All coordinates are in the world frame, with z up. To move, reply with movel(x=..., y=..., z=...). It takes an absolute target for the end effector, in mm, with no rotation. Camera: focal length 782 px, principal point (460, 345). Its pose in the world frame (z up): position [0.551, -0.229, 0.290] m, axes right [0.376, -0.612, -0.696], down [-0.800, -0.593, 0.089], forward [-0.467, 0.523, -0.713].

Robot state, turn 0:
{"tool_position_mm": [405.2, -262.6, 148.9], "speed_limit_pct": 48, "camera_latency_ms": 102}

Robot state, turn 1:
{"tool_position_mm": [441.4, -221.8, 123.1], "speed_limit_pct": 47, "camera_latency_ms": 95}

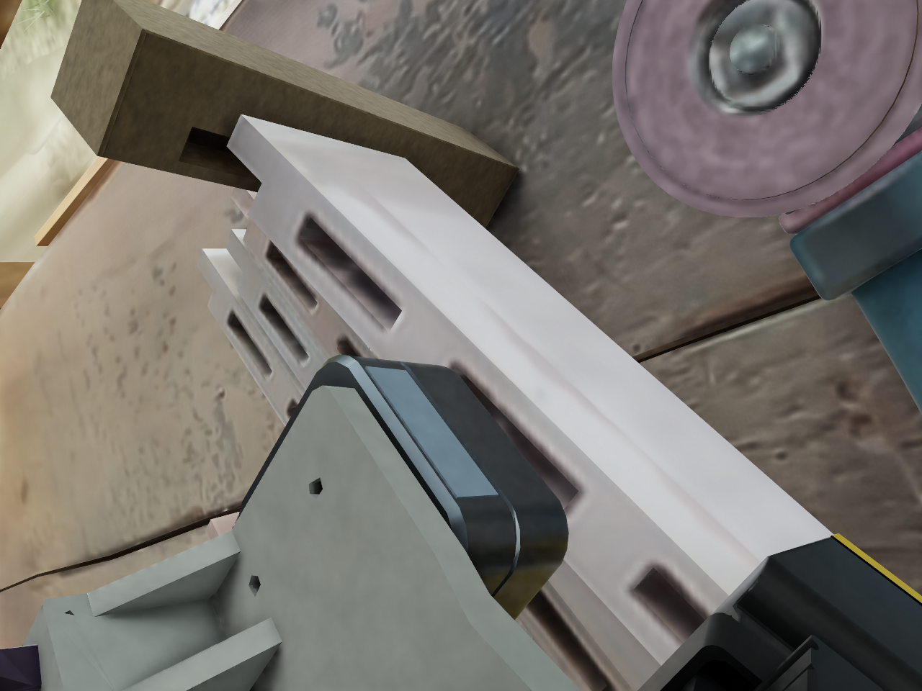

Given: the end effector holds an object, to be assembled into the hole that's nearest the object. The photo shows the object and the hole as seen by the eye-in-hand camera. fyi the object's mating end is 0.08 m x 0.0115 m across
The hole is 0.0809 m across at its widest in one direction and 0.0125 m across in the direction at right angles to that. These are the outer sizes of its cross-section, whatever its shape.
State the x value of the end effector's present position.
441.4

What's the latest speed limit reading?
47%

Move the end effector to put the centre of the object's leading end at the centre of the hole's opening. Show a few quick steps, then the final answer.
Now at [441.4, -221.8, 123.1]
Move by [-12.3, 9.0, 7.4]
x: 441.4 - 12.3 = 429.1
y: -221.8 + 9.0 = -212.8
z: 123.1 + 7.4 = 130.5
Answer: movel(x=429.1, y=-212.8, z=130.5)
